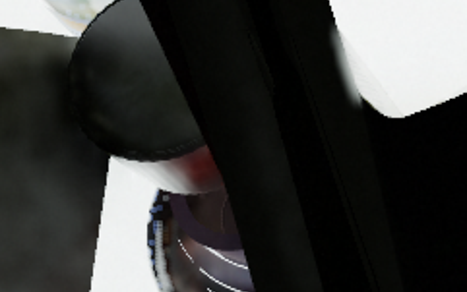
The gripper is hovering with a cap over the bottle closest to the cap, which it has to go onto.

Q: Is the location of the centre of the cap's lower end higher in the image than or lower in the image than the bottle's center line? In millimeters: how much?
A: higher, 9 mm

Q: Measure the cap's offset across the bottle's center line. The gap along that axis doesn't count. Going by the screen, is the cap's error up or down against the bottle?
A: The error is up on the screen.

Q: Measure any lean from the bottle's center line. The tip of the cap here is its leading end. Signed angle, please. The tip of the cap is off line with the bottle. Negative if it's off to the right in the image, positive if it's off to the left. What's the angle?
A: 2°

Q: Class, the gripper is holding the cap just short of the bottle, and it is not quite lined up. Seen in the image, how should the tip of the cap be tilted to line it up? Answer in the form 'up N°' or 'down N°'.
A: down 3°

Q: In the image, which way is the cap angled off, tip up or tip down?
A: Tip up

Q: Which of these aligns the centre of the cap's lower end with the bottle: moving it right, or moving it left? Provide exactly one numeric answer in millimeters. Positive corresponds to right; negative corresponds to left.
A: 3

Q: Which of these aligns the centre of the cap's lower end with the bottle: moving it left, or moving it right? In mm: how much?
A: right, 3 mm

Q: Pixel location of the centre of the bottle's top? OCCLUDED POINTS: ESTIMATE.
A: (231, 184)

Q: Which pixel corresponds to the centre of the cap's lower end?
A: (196, 112)

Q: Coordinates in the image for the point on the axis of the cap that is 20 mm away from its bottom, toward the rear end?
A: (157, 64)

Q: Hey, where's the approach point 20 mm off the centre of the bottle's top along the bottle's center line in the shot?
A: (195, 146)

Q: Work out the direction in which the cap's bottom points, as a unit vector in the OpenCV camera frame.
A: [0.24, 0.35, 0.90]

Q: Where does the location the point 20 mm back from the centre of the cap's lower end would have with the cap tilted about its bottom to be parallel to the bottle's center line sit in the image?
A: (151, 59)

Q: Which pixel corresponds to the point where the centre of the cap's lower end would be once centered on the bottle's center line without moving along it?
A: (214, 166)

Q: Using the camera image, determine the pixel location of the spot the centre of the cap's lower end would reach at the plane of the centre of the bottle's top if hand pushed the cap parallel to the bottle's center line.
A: (214, 134)
